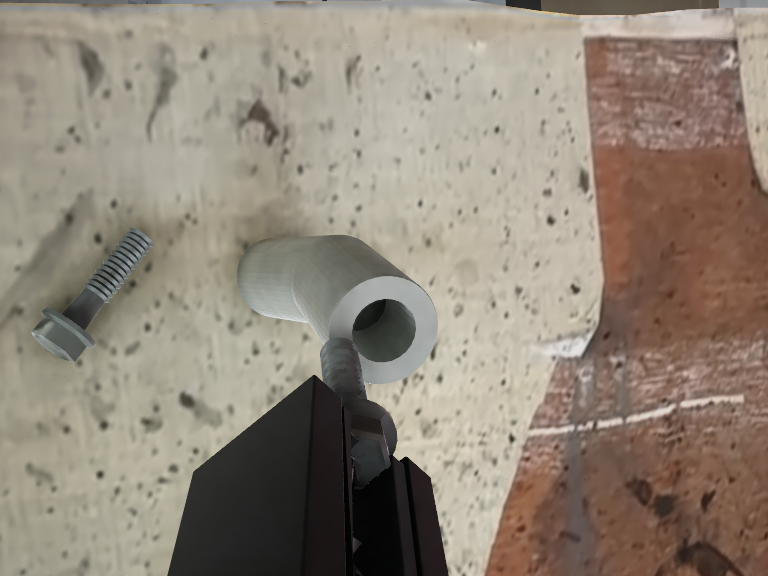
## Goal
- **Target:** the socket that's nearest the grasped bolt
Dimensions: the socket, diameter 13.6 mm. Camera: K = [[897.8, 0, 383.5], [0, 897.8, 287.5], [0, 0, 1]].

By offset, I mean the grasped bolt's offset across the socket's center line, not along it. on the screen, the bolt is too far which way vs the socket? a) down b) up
a
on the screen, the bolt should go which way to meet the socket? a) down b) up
b
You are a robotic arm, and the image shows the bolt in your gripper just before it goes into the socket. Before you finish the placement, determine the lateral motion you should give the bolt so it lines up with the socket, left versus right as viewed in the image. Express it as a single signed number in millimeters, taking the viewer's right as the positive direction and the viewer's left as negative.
+10.0 mm
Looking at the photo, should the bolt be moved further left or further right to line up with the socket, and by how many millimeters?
Further right, 10.0 mm
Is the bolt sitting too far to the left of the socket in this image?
Yes
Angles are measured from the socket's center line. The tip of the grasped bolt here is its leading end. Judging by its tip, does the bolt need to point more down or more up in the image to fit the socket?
down
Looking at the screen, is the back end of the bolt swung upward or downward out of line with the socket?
downward
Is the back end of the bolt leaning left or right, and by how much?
Left, 9.2°
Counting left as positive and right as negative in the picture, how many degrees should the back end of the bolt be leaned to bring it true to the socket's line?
-9.2°
